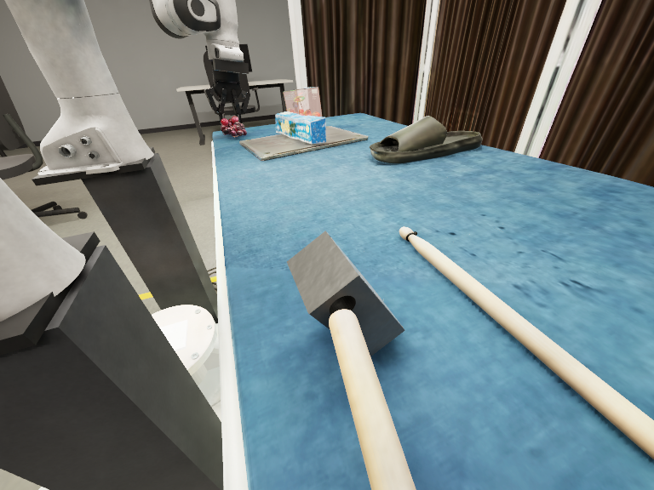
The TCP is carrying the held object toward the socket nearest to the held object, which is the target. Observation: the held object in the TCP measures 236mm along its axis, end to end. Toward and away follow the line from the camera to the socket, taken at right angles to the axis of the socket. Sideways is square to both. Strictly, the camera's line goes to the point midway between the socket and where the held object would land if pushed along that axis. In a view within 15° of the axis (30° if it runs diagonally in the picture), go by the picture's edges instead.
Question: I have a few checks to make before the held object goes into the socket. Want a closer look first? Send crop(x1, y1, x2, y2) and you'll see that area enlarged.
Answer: crop(260, 220, 440, 400)
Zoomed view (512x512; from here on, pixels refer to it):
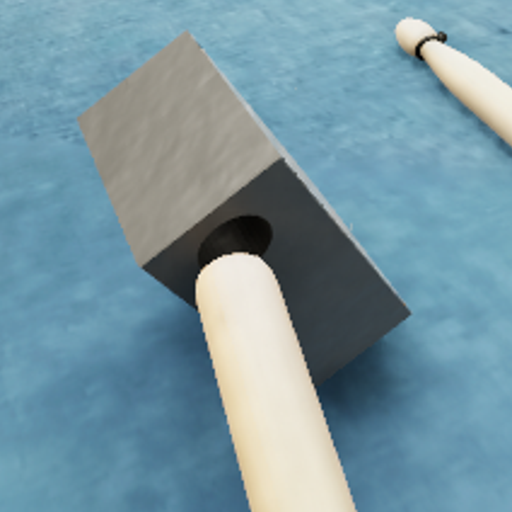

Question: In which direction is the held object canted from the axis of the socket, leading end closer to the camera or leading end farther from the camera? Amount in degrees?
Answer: 10° closer

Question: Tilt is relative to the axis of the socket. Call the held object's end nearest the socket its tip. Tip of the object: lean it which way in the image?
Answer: Left

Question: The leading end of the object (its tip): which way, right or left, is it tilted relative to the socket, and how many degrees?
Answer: Right, 12°

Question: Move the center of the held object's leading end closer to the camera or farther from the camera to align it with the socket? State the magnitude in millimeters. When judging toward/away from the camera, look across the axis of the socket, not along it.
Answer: 4 mm farther

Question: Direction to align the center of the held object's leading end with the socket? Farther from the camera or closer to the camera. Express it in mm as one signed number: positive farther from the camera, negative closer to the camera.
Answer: +4
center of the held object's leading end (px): (228, 265)
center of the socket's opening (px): (235, 246)
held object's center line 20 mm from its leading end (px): (258, 373)
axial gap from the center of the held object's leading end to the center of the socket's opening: 6 mm
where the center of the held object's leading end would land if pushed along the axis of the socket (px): (216, 242)
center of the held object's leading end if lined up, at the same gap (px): (248, 268)
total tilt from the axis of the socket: 16°
